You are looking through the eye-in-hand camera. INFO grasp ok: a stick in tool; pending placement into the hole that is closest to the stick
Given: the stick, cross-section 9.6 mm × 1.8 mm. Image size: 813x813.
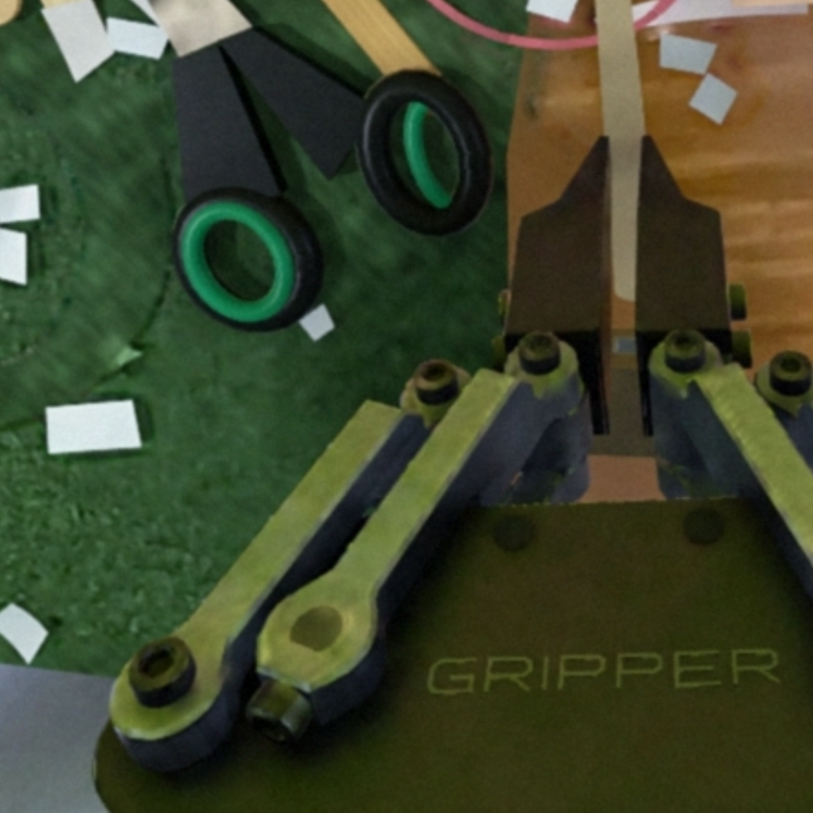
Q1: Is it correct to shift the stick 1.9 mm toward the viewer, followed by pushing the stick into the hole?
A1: No. Swing the stick's back end 5.3° away from the viewer, pivoting on its leading end. Turn it 5.7° clockwise, as seen from its back end. Then make that move, and slide it straight in.
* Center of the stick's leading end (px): (638, 298)
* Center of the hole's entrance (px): (643, 346)
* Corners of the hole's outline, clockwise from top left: (617, 338), (670, 339), (669, 354), (615, 352)
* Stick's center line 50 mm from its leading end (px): (624, 134)
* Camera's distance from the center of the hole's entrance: 25.1 cm
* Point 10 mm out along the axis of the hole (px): (640, 316)
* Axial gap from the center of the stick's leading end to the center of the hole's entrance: 13.6 mm
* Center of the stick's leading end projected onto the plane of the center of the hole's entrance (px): (642, 339)
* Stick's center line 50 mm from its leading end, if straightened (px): (622, 116)
